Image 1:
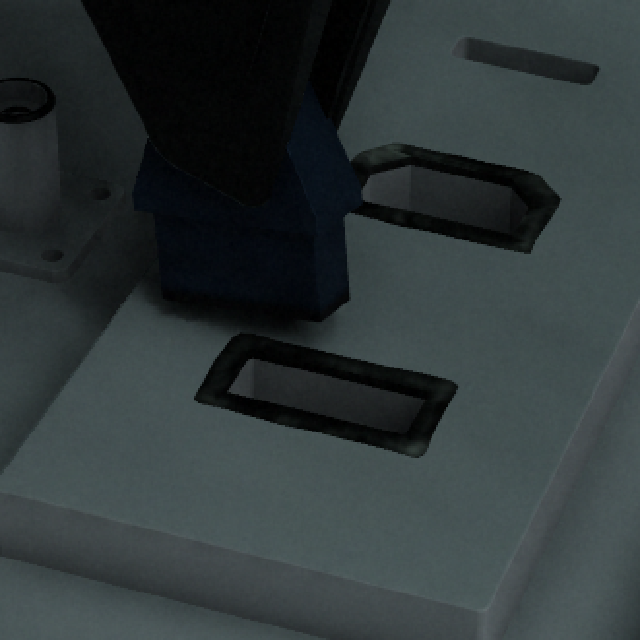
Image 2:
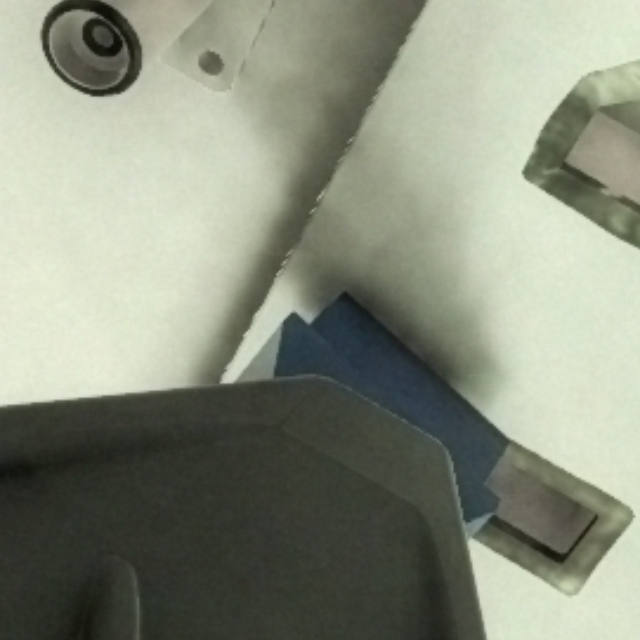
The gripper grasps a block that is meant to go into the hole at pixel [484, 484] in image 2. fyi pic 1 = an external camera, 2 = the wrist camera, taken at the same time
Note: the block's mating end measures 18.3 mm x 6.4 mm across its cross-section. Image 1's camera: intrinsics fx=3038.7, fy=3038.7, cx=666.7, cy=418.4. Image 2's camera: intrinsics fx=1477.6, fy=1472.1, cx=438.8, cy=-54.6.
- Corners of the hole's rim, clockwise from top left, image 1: [249, 347], [430, 391], [405, 435], [220, 391]

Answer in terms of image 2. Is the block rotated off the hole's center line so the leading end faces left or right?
Right
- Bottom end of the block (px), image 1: [256, 299]
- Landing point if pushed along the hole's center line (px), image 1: [256, 324]
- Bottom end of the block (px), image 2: [405, 390]
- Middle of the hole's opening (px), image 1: [326, 391]

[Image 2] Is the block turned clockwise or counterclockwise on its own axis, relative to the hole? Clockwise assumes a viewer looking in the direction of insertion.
Clockwise

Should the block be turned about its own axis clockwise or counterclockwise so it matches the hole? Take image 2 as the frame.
Counterclockwise
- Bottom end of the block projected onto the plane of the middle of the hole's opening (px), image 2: [416, 366]

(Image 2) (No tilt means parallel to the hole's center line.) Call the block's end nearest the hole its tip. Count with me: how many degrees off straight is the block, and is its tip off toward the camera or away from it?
13 degrees, away from the camera.

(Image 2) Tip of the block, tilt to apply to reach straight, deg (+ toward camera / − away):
13°
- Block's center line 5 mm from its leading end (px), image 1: [252, 253]
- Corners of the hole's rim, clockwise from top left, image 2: [405, 400], [602, 515], [561, 566], [370, 454]

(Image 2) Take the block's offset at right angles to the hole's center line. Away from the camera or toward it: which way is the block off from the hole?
toward

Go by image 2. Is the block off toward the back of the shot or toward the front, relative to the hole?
Toward the front

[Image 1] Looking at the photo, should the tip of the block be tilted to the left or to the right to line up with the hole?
To the left.

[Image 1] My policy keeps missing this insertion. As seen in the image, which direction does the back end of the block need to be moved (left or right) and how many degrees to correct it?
Right, 4 degrees
